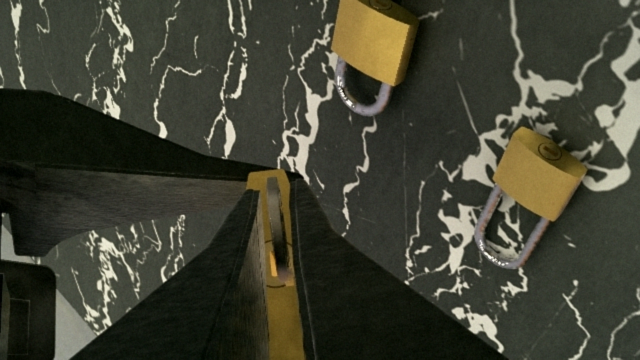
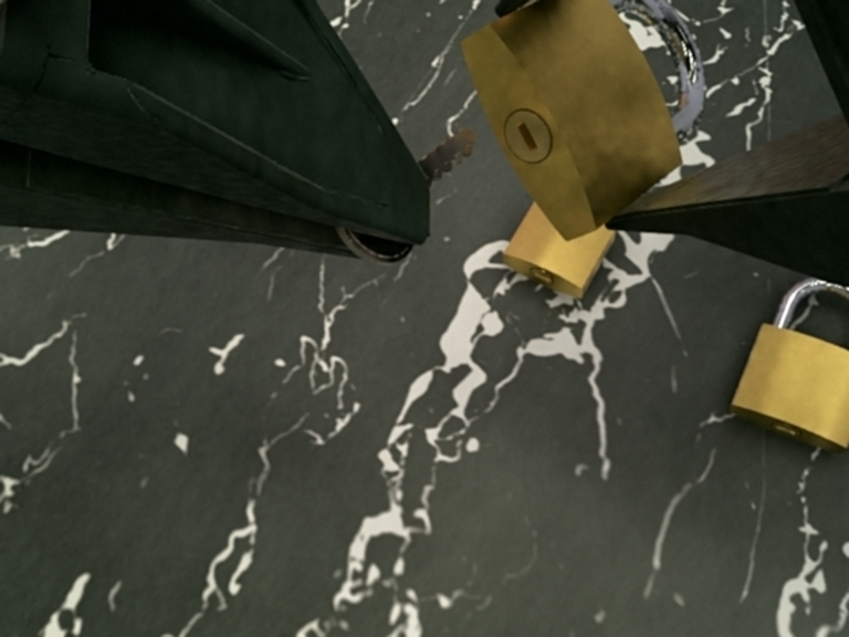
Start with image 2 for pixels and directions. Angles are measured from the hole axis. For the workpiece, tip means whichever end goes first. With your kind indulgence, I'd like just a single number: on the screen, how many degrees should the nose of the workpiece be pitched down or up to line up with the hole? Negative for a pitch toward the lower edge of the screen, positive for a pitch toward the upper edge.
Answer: -5°
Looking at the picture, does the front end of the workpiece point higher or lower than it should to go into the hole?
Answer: higher
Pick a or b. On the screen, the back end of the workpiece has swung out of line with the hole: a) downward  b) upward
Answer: a
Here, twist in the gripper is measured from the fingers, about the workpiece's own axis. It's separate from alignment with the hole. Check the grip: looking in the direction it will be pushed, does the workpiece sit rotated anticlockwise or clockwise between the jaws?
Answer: It sits rotated anticlockwise between the jaws.
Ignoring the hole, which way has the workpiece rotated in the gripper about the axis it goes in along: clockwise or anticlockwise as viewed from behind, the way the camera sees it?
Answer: anticlockwise
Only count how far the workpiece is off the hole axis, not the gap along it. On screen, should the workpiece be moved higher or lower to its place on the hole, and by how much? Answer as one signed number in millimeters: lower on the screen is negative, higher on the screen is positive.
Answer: -6.4 mm
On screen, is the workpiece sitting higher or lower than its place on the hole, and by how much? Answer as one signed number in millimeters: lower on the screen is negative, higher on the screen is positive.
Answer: +6.4 mm
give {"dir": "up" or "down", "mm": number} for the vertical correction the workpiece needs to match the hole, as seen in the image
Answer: {"dir": "down", "mm": 6.4}
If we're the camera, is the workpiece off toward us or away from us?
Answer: away from us
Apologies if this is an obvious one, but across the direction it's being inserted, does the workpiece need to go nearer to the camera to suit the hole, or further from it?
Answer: nearer
